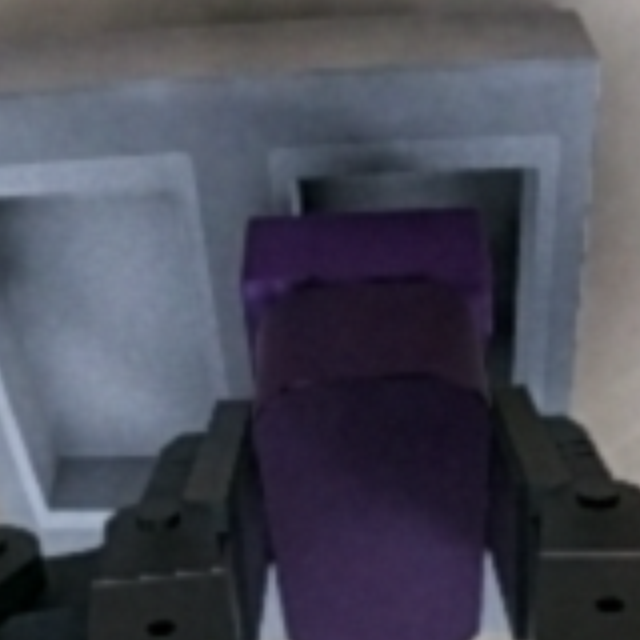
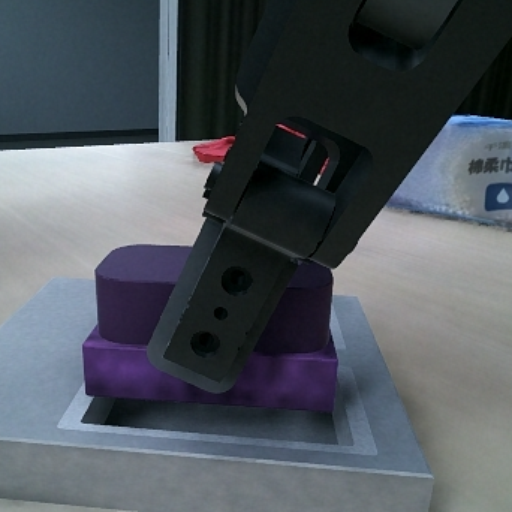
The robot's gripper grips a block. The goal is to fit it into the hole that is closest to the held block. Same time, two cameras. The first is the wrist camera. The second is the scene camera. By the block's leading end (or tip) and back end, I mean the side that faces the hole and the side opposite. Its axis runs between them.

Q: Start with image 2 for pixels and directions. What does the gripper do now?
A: Shift the block 2 mm right and 8 mm closer to the camera. Then push it straight in.
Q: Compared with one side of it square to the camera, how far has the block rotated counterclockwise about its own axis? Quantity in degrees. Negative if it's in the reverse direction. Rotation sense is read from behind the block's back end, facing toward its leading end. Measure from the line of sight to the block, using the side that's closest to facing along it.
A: -6
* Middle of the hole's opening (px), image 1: (418, 356)
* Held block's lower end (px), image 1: (370, 380)
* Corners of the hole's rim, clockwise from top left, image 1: (289, 178), (539, 166), (519, 493), (322, 504)
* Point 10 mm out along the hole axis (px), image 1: (423, 400)
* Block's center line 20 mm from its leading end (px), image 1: (375, 477)
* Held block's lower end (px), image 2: (213, 371)
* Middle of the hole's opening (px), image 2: (220, 393)
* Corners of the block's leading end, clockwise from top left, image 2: (118, 338), (322, 350), (333, 414), (84, 397)
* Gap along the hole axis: 2 mm
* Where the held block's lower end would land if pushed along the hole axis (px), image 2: (212, 377)
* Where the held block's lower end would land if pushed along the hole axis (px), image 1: (369, 372)
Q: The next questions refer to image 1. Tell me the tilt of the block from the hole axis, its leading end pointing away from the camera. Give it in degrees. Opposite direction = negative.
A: -1
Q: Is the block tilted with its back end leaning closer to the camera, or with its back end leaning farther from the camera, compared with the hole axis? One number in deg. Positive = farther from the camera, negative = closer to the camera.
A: 1
